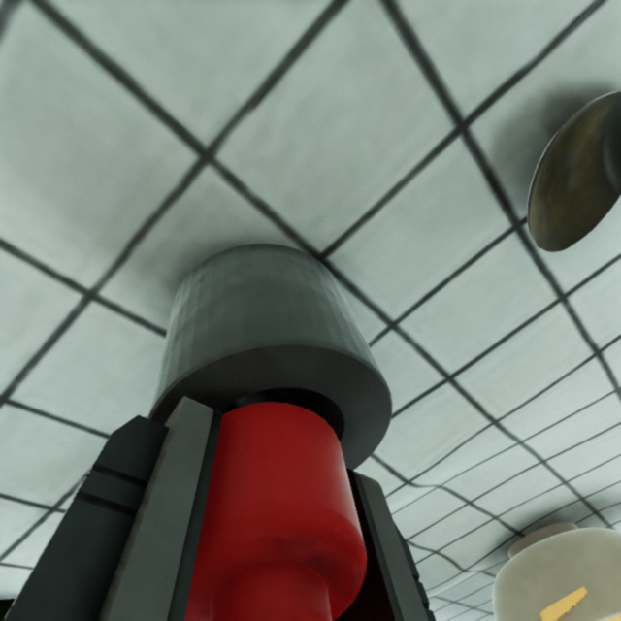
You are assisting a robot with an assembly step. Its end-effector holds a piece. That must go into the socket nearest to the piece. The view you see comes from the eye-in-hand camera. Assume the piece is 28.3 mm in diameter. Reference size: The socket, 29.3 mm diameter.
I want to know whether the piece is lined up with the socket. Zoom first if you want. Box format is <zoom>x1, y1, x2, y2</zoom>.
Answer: <zoom>50, 241, 430, 621</zoom>
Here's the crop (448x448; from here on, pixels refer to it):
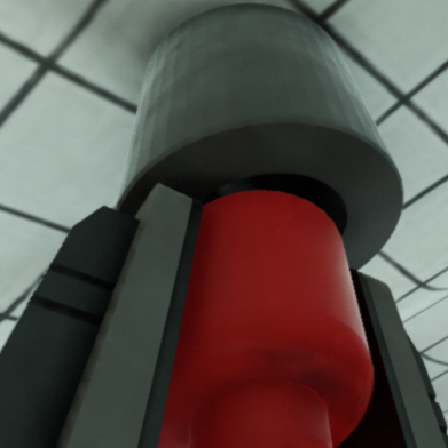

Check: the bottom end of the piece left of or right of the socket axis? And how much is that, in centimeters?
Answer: Left, 0.2 cm

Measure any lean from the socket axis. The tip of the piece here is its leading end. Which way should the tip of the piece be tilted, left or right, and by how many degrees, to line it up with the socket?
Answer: Left, 3.2 degrees

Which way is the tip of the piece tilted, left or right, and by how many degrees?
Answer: Right, 3.2 degrees

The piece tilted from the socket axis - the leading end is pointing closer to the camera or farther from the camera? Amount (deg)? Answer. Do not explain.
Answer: Farther, 12.9 degrees

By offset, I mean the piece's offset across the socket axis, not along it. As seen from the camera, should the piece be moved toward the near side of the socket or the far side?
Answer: far

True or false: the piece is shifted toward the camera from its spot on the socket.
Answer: True
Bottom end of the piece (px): x=256, y=260
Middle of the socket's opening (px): x=267, y=231
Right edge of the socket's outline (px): x=347, y=218
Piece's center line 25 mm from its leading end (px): x=259, y=434
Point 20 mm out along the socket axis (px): x=283, y=351
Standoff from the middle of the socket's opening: 0.7 cm
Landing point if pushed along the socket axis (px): x=253, y=225
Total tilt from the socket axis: 13.3 degrees
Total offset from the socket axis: 0.3 cm
